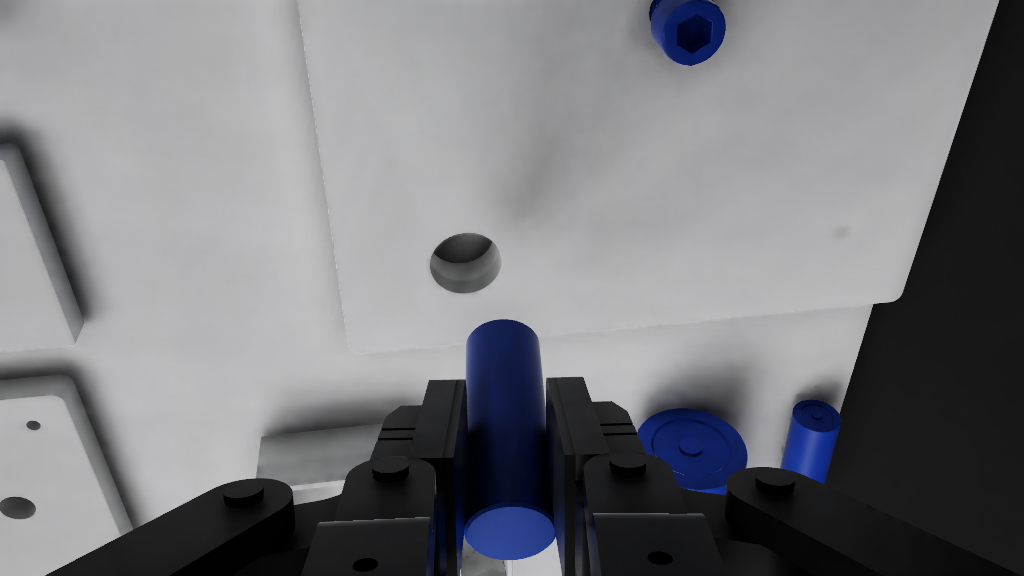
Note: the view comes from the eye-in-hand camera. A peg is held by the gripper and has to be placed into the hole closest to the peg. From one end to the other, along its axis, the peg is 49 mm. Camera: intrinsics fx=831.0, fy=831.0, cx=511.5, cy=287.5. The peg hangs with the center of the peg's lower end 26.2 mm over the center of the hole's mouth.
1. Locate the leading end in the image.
(502, 346)

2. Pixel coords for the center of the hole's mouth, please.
(466, 264)

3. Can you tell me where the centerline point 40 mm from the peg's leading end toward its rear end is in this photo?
(509, 492)

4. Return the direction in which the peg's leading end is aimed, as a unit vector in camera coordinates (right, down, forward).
[-0.04, -0.61, 0.79]

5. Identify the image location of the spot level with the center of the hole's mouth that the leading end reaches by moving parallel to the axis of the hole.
(487, 279)

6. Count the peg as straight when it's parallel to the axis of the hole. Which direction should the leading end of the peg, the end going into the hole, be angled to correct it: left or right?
left

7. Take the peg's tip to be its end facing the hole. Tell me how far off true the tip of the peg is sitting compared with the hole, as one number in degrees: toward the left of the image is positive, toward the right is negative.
-7°

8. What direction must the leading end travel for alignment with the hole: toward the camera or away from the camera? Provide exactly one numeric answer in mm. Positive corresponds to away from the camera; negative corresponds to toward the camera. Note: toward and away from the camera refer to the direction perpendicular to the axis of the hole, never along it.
-5.7

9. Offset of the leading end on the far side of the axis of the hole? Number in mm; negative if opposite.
5.7

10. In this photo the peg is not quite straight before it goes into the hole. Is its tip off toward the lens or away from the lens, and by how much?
Toward the lens, 2°

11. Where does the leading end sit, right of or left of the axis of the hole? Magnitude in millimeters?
Right, 4.3 mm

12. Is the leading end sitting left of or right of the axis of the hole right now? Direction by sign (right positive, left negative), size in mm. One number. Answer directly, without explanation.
4.3

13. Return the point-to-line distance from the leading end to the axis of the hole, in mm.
7.1 mm
